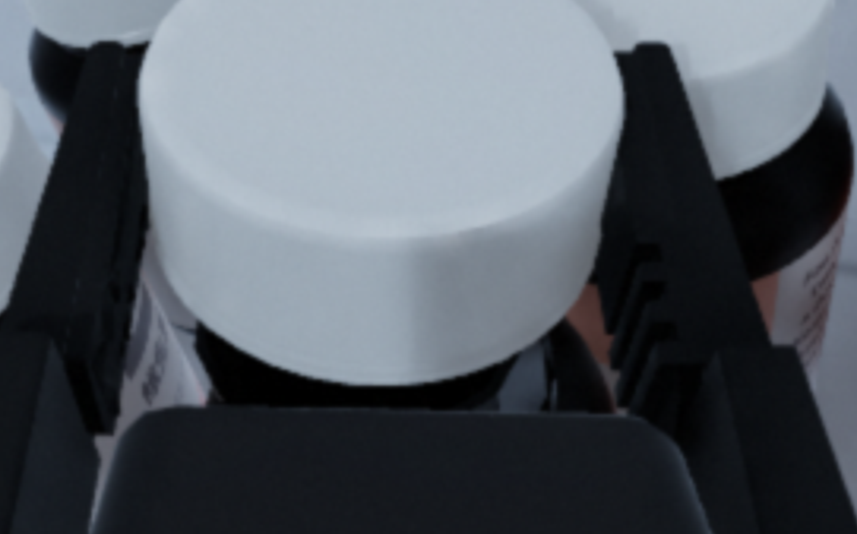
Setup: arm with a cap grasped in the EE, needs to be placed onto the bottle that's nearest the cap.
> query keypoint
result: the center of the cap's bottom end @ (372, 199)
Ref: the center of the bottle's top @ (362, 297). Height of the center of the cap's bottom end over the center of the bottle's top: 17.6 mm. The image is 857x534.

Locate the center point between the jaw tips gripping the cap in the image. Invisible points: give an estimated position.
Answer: (374, 98)
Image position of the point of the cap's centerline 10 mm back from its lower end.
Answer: (375, 130)
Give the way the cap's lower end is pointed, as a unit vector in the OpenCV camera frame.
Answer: [0.02, 0.74, 0.67]
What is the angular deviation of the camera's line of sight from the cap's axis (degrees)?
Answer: 44.2
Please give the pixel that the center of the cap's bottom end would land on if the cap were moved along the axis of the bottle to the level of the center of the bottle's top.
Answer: (397, 297)
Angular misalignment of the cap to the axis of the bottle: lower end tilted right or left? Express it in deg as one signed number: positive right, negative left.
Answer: -11.5
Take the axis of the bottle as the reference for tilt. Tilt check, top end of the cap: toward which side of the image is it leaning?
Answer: Right
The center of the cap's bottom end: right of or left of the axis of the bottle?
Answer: Right
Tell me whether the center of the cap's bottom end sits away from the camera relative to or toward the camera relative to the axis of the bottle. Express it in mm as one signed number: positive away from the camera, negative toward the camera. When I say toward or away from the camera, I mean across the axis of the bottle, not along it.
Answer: -1.4
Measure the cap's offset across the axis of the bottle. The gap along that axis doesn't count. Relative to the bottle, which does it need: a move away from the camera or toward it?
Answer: away
